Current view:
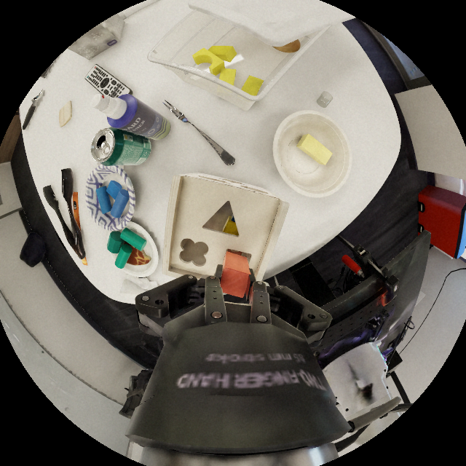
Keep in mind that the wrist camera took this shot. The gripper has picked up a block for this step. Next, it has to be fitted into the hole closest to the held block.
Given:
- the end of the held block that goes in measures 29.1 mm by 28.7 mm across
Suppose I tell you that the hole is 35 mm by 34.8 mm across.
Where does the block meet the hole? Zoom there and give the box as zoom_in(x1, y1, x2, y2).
zoom_in(180, 230, 280, 330)
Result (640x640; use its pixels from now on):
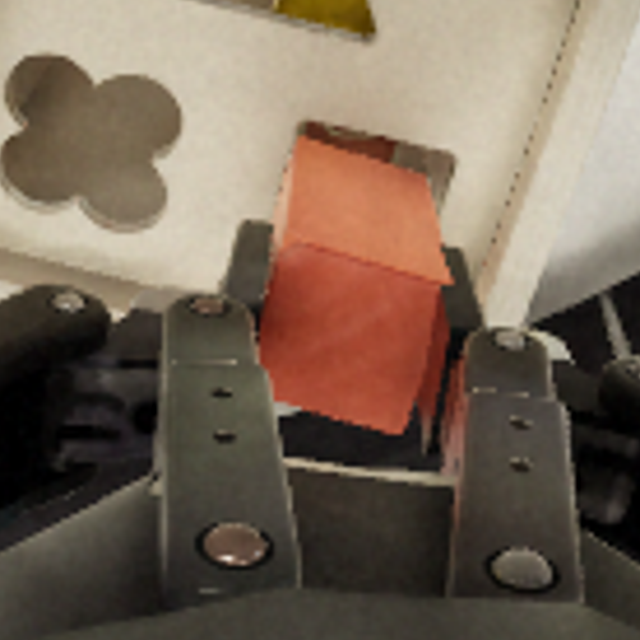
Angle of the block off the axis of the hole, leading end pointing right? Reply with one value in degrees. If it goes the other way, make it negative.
-1
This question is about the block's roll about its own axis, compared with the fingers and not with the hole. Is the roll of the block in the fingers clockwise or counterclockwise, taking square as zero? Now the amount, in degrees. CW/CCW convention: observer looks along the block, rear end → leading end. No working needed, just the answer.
10° clockwise
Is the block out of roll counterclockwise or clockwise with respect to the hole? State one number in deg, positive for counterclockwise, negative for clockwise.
-3
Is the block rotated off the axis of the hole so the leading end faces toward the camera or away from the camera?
Away
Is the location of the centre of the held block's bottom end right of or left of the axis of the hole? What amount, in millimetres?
3.5 mm left
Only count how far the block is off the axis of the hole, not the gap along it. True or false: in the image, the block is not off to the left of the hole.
False
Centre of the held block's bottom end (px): (342, 217)
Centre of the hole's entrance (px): (358, 206)
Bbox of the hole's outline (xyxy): [262, 117, 459, 288]
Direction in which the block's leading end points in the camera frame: [-0.01, -0.16, 0.99]
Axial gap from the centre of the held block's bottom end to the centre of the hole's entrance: 3.9 mm
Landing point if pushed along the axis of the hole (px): (342, 207)
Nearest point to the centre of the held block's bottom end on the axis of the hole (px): (359, 216)
